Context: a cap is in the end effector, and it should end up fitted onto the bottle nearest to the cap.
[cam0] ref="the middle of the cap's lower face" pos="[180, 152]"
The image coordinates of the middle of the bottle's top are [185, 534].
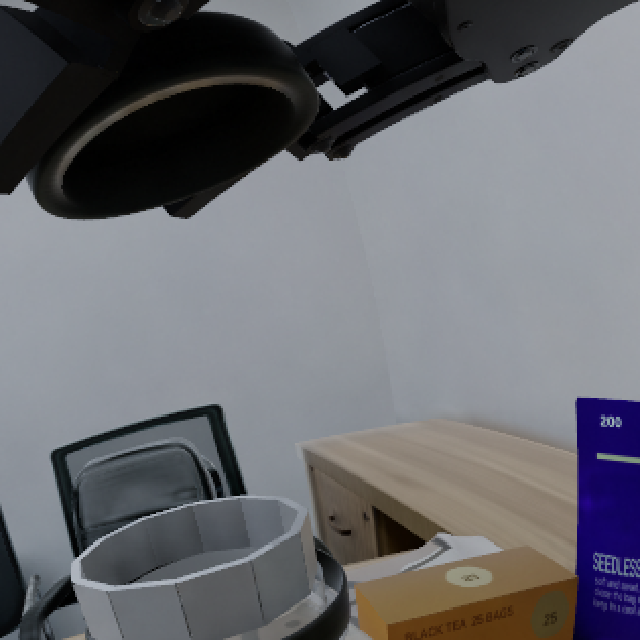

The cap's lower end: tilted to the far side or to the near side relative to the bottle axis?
Near side
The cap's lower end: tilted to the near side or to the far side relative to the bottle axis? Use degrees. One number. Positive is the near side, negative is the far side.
5
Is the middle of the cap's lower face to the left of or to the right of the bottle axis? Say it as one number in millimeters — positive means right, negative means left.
12.7
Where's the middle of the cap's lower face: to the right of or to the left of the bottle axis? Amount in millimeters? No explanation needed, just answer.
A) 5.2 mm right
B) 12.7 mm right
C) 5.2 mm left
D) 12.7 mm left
B
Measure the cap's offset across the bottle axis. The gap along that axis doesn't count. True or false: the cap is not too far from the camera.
False
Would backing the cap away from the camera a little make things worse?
Yes
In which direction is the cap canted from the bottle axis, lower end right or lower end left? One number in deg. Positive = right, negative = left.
9
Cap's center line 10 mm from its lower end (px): [153, 103]
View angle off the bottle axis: 73°
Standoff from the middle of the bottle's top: 55.8 mm
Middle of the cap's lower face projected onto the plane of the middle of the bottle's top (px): [268, 506]
